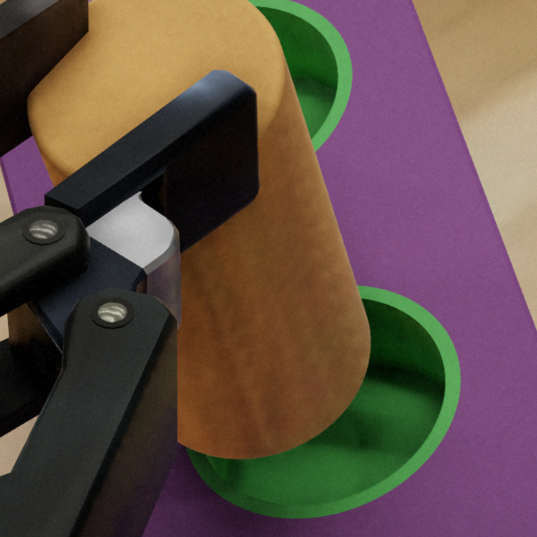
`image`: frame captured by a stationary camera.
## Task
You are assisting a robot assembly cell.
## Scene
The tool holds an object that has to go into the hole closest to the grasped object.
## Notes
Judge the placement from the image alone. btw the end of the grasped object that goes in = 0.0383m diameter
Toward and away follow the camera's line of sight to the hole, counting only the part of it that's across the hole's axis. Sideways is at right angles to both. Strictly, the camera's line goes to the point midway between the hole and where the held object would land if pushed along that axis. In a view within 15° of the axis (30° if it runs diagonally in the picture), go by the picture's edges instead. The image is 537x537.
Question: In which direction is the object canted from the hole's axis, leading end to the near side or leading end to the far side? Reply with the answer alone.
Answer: Far side
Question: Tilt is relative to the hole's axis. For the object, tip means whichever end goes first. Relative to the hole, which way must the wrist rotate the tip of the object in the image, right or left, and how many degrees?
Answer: Right, 2 degrees
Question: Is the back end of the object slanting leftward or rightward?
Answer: It slants rightward.
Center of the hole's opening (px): (321, 399)
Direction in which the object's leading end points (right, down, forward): [0.15, 0.55, 0.82]
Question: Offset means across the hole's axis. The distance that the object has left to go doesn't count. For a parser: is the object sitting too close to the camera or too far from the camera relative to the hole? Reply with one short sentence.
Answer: It is too far from the camera.
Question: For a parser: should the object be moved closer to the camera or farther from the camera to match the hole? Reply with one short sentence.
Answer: It should be moved closer to the camera.
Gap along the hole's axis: 9.8 mm
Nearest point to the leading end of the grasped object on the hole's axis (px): (305, 362)
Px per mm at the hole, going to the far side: 4.8
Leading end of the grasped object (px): (254, 357)
